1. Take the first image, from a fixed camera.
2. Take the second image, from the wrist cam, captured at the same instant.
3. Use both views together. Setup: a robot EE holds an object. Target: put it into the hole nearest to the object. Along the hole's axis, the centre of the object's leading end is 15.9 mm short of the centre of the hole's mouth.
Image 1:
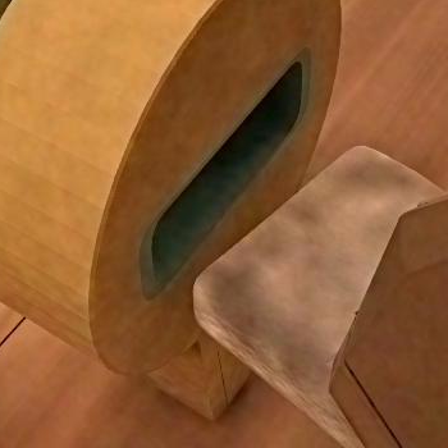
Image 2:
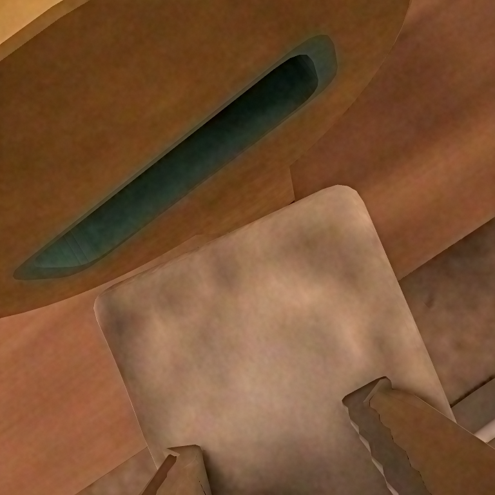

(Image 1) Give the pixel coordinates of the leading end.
(276, 223)
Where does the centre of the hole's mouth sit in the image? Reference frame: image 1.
(232, 168)
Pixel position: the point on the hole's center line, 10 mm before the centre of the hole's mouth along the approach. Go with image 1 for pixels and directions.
(263, 182)
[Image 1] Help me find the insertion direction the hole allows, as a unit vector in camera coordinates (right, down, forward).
[-0.80, -0.36, 0.47]
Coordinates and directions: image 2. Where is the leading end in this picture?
(218, 238)
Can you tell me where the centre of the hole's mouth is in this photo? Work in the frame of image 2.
(178, 174)
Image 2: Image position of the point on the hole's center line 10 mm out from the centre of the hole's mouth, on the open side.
(201, 209)
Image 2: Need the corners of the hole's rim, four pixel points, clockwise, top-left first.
(18, 268), (308, 42), (321, 90), (88, 266)
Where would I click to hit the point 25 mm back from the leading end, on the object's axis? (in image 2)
(257, 332)
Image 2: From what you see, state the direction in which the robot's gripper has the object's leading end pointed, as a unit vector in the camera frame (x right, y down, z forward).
[-0.38, -0.92, 0.09]
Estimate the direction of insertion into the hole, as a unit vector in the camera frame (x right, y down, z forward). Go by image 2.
[-0.55, -0.82, 0.15]
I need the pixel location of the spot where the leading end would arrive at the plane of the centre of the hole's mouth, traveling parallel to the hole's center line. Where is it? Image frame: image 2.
(185, 187)
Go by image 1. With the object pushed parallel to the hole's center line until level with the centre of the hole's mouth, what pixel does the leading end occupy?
(227, 199)
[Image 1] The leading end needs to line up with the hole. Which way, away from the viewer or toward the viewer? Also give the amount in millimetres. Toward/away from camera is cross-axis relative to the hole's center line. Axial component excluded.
Toward, 6.8 mm
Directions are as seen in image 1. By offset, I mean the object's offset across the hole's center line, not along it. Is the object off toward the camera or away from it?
away
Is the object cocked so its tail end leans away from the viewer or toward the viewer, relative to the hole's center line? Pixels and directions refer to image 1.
Toward
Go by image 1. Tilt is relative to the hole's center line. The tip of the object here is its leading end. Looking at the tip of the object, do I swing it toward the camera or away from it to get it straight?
Toward
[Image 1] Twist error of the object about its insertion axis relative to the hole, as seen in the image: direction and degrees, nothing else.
counterclockwise 2°
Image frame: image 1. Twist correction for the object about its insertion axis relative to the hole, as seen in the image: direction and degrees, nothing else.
clockwise 2°
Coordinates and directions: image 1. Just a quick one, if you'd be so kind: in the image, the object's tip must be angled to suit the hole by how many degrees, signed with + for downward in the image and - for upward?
+10°
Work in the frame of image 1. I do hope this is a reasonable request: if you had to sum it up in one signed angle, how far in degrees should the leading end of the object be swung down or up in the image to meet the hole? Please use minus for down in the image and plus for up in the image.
-10°
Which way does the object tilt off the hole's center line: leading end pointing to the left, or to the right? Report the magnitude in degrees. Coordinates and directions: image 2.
Right, 11 degrees
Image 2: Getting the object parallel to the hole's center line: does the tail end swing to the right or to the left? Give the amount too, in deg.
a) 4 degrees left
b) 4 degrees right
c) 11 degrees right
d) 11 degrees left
c
